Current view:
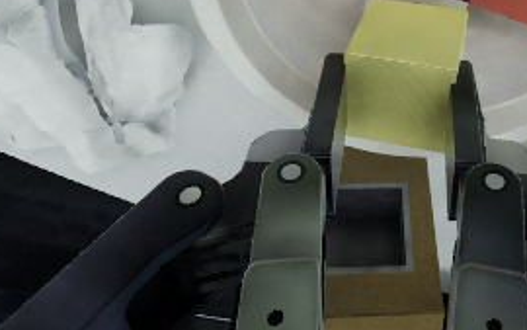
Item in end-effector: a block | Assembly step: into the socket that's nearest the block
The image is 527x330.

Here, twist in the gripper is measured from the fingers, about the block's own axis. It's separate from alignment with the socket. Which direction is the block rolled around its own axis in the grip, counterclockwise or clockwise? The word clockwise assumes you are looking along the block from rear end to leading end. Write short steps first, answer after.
Across its leading end, its midline runs from (358, 102) to (453, 118)
Square in the fingers, that would run from (357, 107) to (453, 112)
So it's rolled about 10° clockwise
Answer: clockwise

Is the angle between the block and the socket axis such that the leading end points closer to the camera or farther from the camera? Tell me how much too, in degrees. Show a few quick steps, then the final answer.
If it were straight, the block would be seen about 47° from end-on
It's seen about 47° from end-on
Its rear end leans 47 - 47 = 0°
Answer: 0°

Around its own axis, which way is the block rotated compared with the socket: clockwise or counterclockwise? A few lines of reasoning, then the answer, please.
Across its leading end, its midline runs from (358, 102) to (453, 118)
Matched to the socket, that would run from (356, 110) to (453, 109)
So it's rolled about 15° clockwise
Answer: clockwise

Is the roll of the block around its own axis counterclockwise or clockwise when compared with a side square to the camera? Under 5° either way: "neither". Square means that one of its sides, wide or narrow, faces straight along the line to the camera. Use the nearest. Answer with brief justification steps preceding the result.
Across its leading end, its midline runs from (358, 102) to (453, 118)
Square to the camera, that would run from (357, 107) to (453, 113)
So it's rolled about 9° clockwise
Answer: clockwise

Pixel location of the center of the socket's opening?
(360, 225)

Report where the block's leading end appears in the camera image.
(405, 110)

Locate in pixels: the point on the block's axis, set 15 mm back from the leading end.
(407, 72)

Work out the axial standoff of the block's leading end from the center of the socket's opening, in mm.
56.6

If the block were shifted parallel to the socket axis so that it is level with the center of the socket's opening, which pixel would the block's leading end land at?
(398, 226)

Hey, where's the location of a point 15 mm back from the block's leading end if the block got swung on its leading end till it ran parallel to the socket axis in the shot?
(407, 72)

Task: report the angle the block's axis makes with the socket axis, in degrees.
0
